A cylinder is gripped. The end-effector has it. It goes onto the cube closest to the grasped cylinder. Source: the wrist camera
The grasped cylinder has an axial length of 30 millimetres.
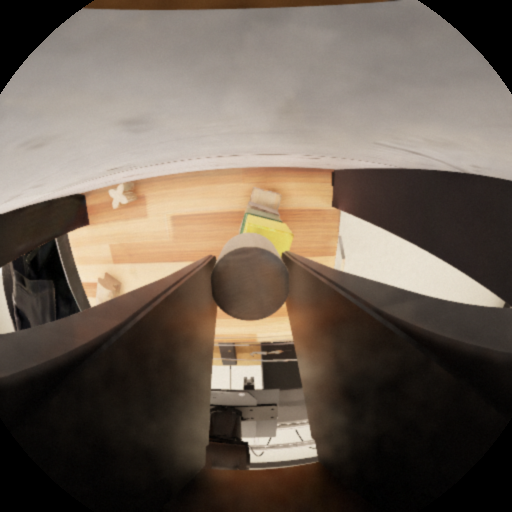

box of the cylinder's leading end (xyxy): [219, 232, 278, 288]
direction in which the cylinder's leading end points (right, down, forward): [-0.04, -0.26, 0.96]
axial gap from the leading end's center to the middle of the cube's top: 24 mm
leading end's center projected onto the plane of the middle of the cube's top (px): (249,246)
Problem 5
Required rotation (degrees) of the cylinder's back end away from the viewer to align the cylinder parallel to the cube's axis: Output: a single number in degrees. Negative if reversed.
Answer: 5.9
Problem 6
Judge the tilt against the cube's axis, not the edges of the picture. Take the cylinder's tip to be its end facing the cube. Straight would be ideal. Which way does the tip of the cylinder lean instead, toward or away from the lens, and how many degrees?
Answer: Away from the lens, 5.9°
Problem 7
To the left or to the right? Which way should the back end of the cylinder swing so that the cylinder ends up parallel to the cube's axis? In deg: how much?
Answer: left, 1.7°
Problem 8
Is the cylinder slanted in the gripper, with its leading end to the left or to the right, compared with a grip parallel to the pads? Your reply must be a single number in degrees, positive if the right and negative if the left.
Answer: 0.0
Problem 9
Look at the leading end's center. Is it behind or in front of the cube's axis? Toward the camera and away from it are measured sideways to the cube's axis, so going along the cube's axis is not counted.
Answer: in front
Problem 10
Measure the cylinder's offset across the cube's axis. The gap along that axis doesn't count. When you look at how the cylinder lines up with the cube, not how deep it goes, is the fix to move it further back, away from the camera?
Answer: Yes
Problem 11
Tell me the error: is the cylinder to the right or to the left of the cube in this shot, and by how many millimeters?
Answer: To the left, 9 millimeters
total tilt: 6.1°
